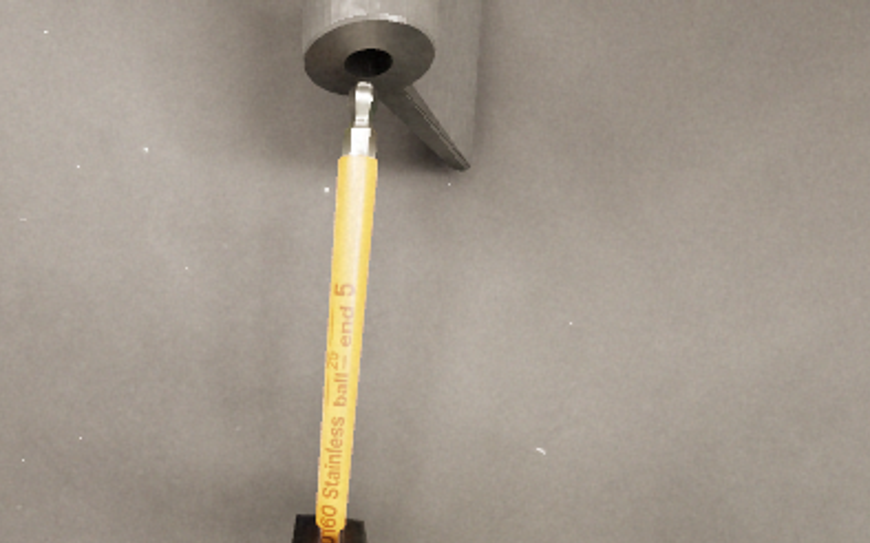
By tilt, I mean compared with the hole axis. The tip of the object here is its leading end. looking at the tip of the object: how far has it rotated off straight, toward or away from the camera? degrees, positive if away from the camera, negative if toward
-7°

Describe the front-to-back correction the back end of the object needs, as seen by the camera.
Leaning toward the camera

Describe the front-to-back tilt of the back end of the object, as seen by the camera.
Leaning away from the camera

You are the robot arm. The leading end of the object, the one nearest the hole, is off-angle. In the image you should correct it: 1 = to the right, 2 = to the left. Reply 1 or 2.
2

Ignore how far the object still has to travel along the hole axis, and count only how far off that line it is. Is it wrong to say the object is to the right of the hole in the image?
Yes

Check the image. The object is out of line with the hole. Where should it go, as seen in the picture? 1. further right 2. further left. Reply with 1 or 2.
1

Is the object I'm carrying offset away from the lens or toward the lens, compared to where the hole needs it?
It's offset away from the lens.
